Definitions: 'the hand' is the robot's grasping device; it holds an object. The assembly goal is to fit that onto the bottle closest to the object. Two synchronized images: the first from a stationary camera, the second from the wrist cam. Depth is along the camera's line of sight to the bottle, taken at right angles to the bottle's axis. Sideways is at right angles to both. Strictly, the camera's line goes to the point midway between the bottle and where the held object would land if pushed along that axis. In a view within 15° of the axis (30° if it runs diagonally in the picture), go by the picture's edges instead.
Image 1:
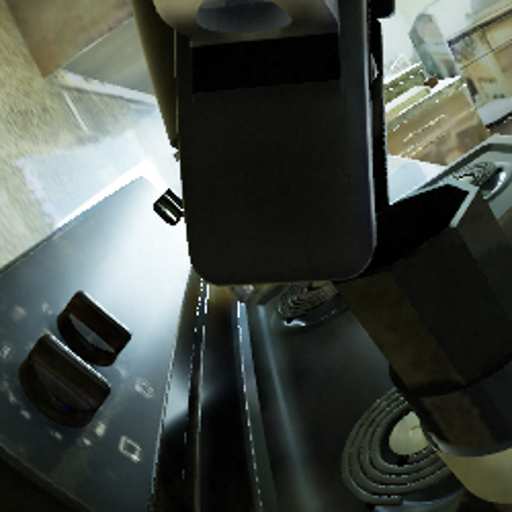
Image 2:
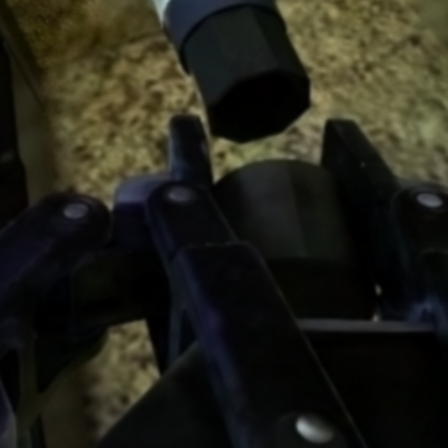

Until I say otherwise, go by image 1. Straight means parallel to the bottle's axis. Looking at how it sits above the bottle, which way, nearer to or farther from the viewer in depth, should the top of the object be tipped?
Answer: Toward the viewer

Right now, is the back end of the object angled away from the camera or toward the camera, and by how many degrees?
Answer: Away from the camera, 11.2 degrees

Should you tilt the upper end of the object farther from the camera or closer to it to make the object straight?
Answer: closer

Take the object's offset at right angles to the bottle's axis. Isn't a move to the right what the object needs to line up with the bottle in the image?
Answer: Yes

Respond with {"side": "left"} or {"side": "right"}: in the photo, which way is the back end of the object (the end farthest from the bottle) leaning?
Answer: {"side": "right"}

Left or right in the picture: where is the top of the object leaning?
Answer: Right

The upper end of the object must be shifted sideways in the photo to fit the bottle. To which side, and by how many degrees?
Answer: Left, 11.8°

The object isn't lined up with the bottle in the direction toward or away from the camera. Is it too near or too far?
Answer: Too far

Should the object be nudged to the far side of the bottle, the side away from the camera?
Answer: No
